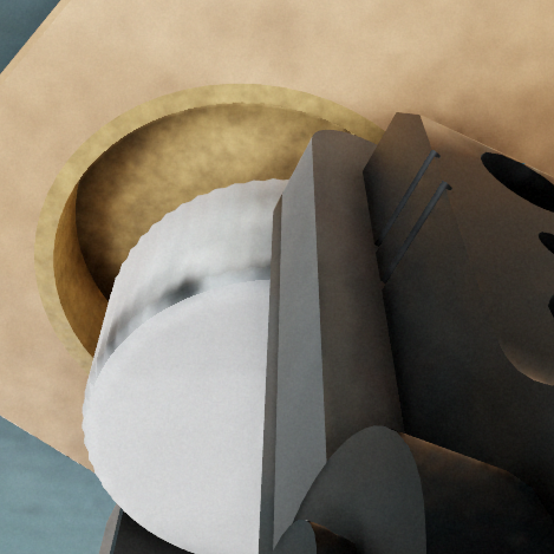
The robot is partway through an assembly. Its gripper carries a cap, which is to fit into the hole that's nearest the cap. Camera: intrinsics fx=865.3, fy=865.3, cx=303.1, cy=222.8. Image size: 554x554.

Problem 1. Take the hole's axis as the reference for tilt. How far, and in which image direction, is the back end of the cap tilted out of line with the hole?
2° to the right
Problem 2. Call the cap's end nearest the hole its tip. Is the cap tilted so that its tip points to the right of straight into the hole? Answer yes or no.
no
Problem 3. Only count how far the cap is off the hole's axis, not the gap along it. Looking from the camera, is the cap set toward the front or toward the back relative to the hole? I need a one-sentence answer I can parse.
It is set toward the back.
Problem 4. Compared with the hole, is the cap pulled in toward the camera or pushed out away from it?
Pushed out
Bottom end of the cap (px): (280, 320)
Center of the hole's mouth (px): (246, 281)
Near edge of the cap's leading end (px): (290, 171)
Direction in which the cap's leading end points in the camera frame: [-0.04, -0.51, 0.86]
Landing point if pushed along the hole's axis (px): (280, 295)
